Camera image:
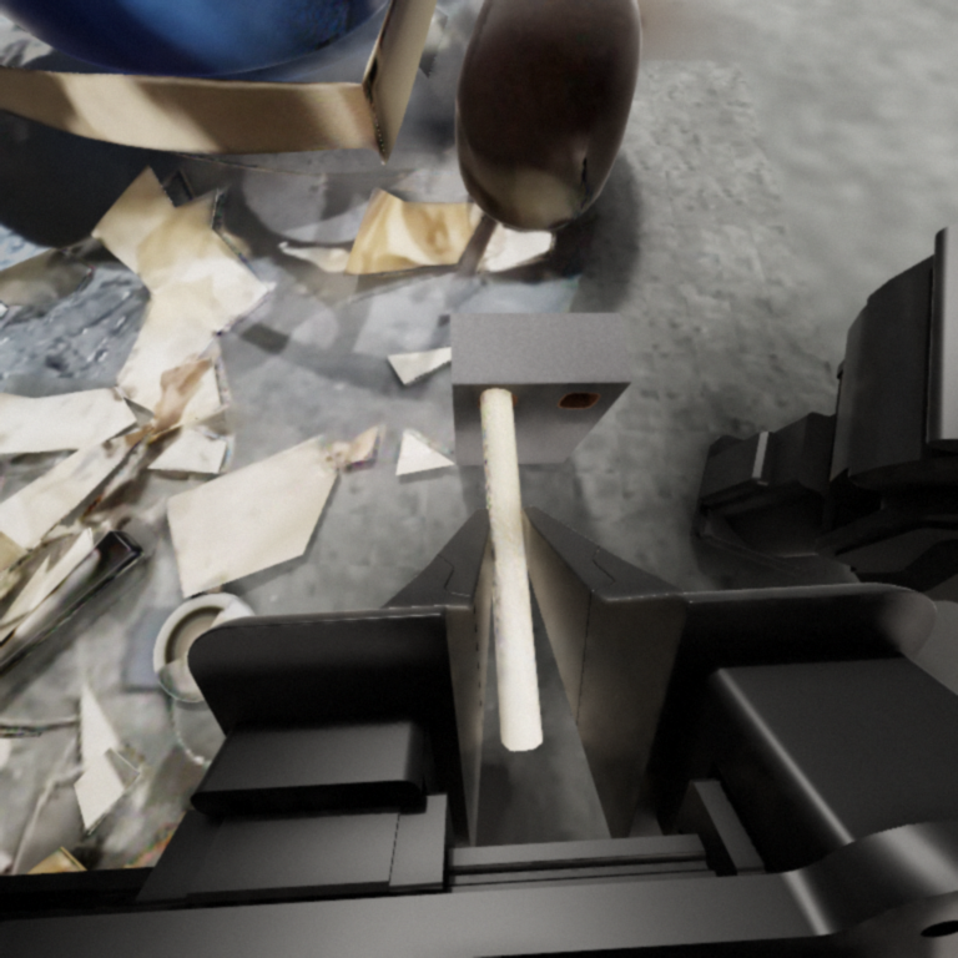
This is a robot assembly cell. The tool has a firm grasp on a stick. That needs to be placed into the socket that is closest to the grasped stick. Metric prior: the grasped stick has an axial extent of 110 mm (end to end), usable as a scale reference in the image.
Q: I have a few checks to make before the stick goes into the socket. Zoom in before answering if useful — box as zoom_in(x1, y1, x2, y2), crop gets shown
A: zoom_in(400, 350, 580, 530)
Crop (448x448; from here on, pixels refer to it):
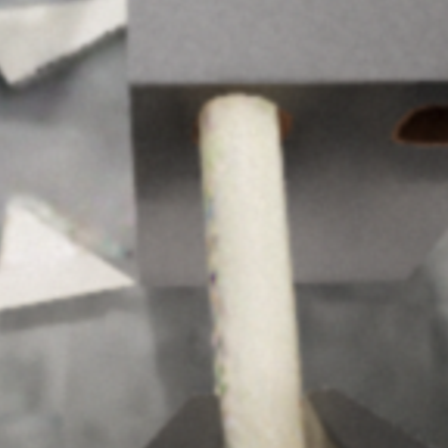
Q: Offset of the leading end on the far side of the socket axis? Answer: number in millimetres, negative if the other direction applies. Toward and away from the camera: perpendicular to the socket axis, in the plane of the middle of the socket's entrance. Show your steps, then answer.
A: Leading end at (236, 107), socket at (241, 129)
Gap along the axis ≈ 0.1 mm
Pushed straight in, it lands at (236, 106)
Its miss has a component of 22.8 px to the near side
Scale that way ≈ 3.32 px/mm
Offset = 22.8 / 3.32 = 6.9 mm
=> -6.9
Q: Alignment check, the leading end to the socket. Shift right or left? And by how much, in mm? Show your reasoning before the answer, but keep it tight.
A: Leading end at (236, 107), socket at (241, 129)
Gap along the axis ≈ 0.1 mm
Pushed straight in, it lands at (236, 106)
Its miss has a component of 3.6 px left
Scale that way ≈ 6.62 px/mm
Offset = 3.6 / 6.62 = 0.5 mm
=> 0.5 mm right
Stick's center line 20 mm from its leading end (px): (246, 233)
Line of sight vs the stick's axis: 60°
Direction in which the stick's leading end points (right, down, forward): [-0.05, -0.96, 0.27]
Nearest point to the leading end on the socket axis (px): (241, 129)
